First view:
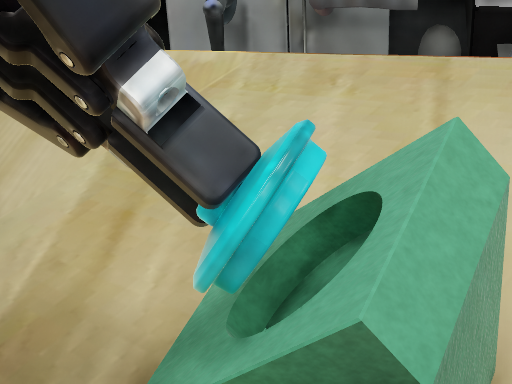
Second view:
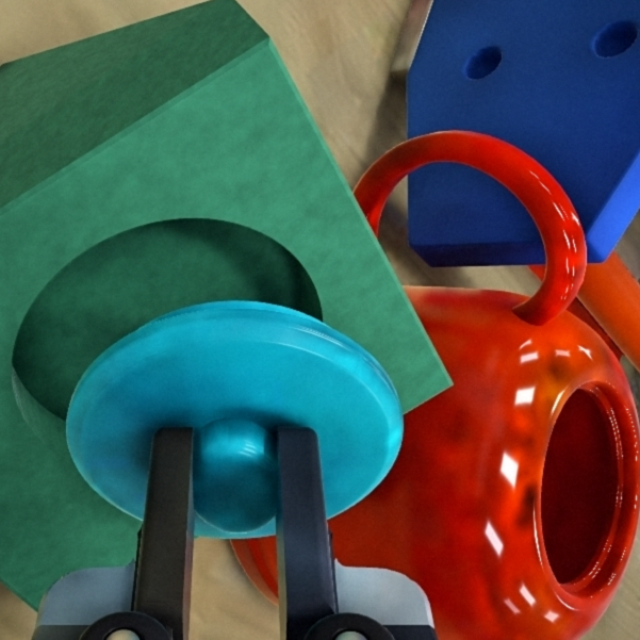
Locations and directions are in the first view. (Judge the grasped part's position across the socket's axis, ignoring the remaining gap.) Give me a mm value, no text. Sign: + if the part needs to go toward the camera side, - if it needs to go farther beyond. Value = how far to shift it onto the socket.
-7.3

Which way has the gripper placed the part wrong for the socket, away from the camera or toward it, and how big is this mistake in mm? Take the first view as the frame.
Toward the camera, 7.3 mm.

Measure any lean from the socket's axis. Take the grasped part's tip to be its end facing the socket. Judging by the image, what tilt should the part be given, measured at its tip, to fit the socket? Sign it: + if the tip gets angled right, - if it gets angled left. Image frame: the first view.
-13°

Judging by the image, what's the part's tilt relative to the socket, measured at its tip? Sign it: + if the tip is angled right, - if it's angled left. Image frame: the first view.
13°

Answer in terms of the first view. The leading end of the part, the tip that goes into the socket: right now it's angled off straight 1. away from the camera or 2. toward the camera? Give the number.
2

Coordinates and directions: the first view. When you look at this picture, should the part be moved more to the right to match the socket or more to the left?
left
